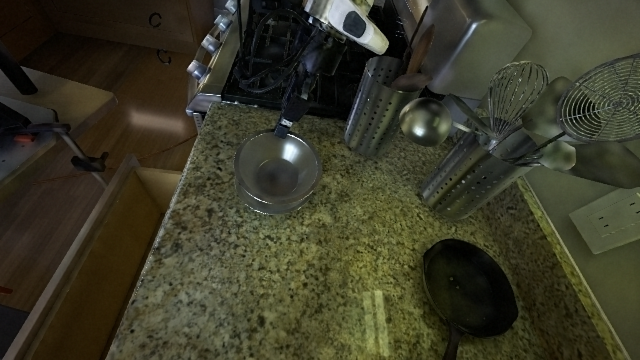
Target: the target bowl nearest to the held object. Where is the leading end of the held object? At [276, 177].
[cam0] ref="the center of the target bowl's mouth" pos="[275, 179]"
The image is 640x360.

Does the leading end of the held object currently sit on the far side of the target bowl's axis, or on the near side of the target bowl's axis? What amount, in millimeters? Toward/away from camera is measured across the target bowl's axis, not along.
1 mm to the far side

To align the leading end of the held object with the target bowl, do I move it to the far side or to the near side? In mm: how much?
1 mm to the near side

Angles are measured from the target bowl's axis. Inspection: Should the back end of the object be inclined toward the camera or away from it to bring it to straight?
The back end should be inclined 9° away from the camera.

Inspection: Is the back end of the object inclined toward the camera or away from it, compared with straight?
The back end is inclined 9° toward the camera.

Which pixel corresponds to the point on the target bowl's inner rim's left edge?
[239, 176]

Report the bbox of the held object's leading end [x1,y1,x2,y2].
[255, 159, 297, 196]

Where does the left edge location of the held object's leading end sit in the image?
[255, 175]

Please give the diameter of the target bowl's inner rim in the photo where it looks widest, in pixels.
72

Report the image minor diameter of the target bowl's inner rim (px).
57

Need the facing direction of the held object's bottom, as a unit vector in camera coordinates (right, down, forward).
[-0.22, 0.45, 0.86]

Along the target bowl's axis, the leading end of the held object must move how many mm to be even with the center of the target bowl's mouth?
Can't tell exactly at this size: about 0 to 30 mm. A closer look would help.

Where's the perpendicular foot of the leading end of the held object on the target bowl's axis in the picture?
[276, 177]

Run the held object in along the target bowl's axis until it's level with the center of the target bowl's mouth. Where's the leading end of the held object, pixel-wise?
[276, 179]
